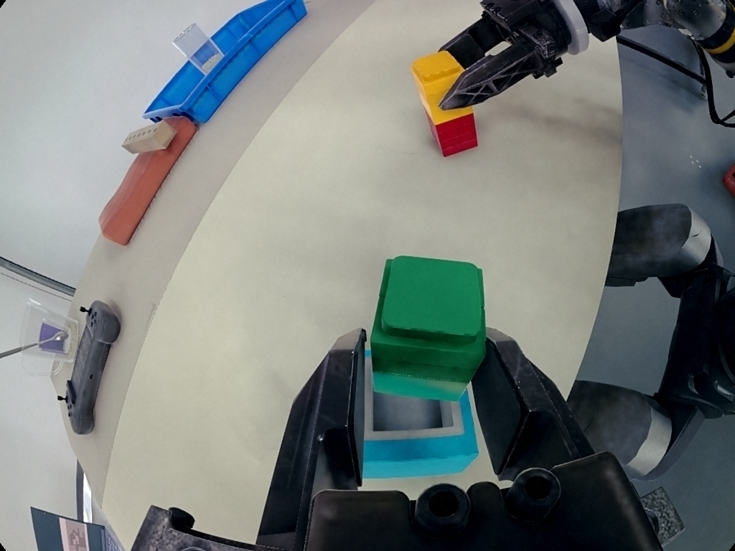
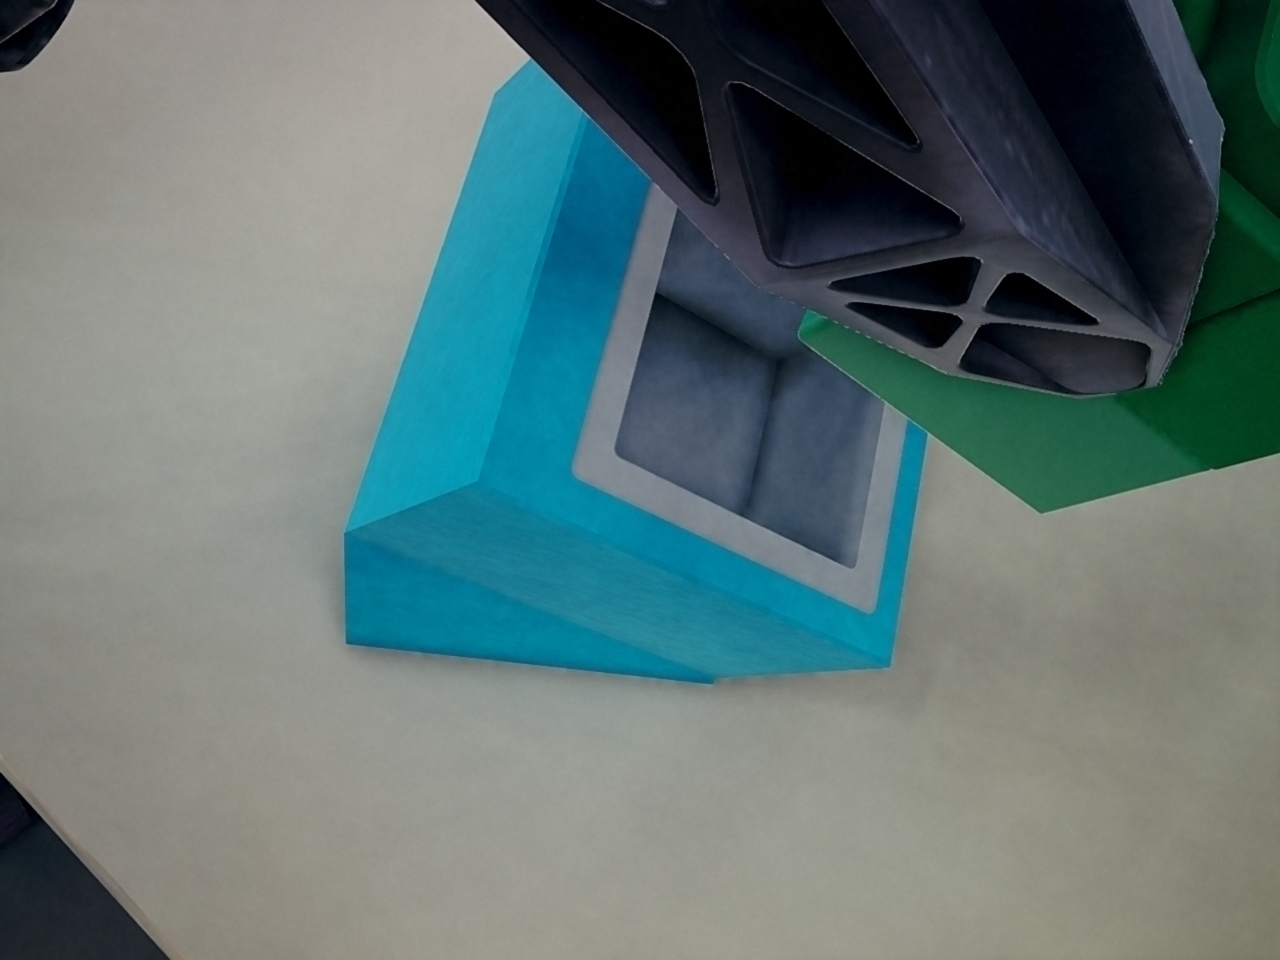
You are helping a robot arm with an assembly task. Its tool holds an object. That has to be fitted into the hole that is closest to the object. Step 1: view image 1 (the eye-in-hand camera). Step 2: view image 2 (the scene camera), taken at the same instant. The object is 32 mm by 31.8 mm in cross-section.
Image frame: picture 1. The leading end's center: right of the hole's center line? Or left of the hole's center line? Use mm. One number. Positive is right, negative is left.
2.2

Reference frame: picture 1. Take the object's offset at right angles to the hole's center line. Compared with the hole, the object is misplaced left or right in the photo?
Right

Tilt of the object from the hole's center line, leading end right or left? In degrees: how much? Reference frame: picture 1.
1° left

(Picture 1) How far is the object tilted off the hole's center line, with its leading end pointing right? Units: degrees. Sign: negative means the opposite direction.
-1

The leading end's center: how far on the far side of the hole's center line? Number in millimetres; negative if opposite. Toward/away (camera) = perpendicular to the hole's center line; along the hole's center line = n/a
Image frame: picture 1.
-1.5

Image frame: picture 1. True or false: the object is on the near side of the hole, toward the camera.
True

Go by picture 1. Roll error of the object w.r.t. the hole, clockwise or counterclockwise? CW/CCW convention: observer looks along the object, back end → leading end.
clockwise

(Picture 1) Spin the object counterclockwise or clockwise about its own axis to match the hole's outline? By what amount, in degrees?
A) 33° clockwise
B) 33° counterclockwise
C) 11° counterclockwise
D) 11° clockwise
C

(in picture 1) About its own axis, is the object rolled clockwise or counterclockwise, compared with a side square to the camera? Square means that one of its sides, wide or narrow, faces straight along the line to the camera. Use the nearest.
counterclockwise

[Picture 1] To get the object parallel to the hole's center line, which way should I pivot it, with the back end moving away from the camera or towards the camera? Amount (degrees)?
7° away

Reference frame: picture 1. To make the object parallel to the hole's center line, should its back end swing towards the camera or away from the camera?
away
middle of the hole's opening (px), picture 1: (410, 394)
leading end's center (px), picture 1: (420, 360)
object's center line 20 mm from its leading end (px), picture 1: (426, 334)
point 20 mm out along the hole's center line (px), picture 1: (413, 373)
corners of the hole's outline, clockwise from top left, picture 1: (371, 363), (443, 359), (454, 426), (371, 431)
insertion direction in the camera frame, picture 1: [0.05, 0.75, 0.66]
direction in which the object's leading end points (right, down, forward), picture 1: [0.05, 0.66, 0.75]
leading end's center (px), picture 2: (969, 302)
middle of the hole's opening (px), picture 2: (771, 376)
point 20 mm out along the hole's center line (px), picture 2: (888, 332)
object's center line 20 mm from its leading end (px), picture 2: (1133, 219)
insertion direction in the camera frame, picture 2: [-0.55, 0.17, 0.82]
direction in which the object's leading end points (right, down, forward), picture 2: [-0.45, 0.22, 0.86]
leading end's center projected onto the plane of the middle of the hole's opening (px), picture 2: (756, 382)
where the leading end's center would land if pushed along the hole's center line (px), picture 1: (414, 397)

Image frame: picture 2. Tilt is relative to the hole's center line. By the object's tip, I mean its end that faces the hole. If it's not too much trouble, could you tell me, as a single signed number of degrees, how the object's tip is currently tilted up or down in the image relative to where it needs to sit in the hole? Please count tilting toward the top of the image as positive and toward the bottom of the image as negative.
-5°

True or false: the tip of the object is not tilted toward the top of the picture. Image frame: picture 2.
True
